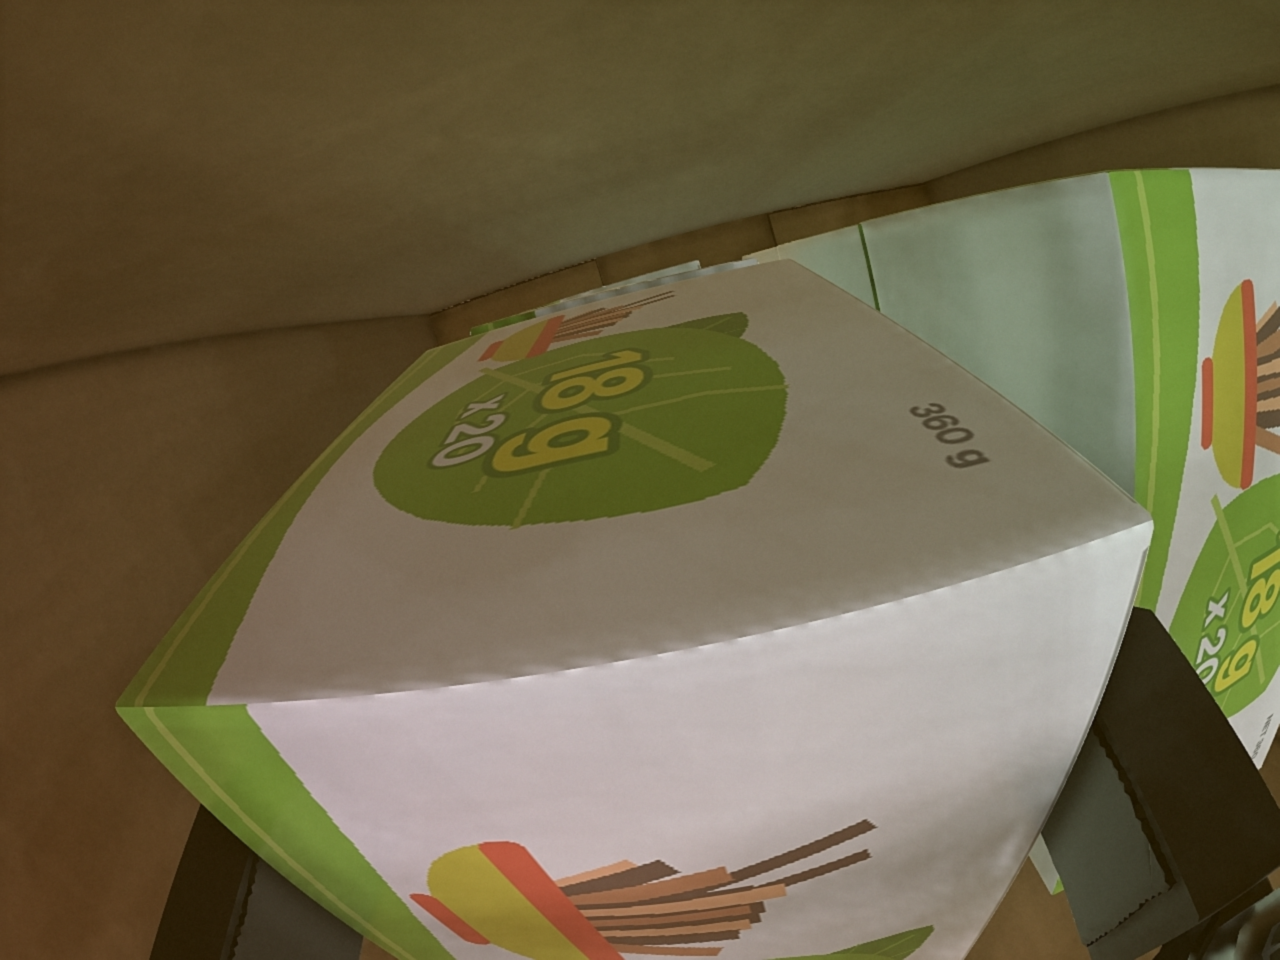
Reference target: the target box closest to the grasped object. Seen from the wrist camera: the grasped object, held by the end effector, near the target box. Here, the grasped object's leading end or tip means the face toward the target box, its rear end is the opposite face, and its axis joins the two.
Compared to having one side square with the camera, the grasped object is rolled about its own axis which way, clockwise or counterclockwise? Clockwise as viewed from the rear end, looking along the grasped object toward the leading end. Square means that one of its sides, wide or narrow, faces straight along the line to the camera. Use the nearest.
Counterclockwise

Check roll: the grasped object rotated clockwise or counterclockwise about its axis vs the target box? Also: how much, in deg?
0.4° counterclockwise

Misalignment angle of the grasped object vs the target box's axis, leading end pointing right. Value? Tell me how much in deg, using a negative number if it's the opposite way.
1.3

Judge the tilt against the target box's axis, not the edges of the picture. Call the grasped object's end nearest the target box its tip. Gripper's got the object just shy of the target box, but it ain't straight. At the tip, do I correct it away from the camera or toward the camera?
Away

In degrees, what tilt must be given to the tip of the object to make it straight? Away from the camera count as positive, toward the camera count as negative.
+10.3°

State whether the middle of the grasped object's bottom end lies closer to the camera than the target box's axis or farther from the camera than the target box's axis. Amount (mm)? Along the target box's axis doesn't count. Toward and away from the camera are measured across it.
0.6 mm farther

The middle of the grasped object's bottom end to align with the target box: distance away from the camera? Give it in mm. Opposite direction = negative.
-0.6

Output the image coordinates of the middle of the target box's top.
(676, 555)

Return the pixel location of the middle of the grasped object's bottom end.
(681, 592)

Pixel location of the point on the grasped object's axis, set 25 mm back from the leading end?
(689, 668)

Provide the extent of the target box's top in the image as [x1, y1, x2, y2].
[466, 255, 832, 766]

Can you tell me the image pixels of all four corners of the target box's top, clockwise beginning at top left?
(466, 328), (758, 255), (832, 719), (612, 766)

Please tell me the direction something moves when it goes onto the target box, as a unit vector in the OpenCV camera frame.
[0.00, -0.30, 0.95]

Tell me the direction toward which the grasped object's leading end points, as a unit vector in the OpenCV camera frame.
[-0.01, -0.47, 0.88]

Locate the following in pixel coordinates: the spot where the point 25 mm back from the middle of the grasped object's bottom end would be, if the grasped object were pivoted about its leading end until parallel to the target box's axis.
(690, 651)
